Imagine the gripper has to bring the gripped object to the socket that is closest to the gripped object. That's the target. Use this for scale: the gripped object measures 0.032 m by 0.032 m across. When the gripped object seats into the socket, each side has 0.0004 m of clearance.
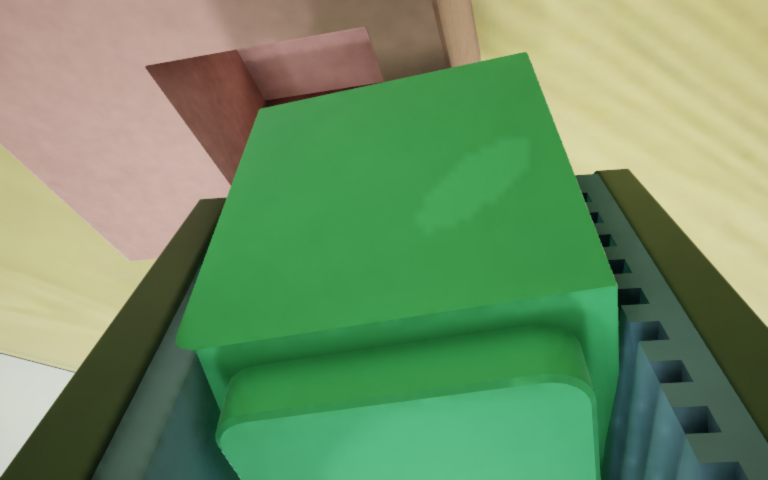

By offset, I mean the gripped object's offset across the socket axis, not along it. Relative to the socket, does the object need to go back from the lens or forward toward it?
Back from the lens, 10.0 mm.
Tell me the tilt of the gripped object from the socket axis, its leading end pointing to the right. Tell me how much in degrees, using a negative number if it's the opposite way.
0
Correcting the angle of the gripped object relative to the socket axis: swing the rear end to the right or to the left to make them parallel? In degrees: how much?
0 degrees
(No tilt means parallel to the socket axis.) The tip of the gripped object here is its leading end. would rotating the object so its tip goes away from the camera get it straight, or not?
no
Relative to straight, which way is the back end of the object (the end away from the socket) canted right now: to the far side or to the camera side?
Camera side
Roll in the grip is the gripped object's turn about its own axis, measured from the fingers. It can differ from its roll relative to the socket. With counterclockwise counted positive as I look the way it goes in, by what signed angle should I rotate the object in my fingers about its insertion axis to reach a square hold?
-8°
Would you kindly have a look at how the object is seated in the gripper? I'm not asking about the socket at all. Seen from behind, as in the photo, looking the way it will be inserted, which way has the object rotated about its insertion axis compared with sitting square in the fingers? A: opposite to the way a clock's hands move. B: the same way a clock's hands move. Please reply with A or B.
A
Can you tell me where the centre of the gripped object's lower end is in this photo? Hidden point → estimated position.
(416, 191)
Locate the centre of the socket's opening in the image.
(293, 129)
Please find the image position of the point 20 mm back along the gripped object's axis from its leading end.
(419, 298)
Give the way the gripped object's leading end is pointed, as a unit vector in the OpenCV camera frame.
[0.02, -0.62, 0.78]
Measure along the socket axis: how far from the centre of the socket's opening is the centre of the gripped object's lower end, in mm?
17.2 mm
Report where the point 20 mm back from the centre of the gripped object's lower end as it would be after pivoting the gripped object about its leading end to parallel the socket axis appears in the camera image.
(410, 331)
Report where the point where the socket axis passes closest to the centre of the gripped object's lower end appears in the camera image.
(277, 218)
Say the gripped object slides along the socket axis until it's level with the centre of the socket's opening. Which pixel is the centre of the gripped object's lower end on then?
(419, 98)
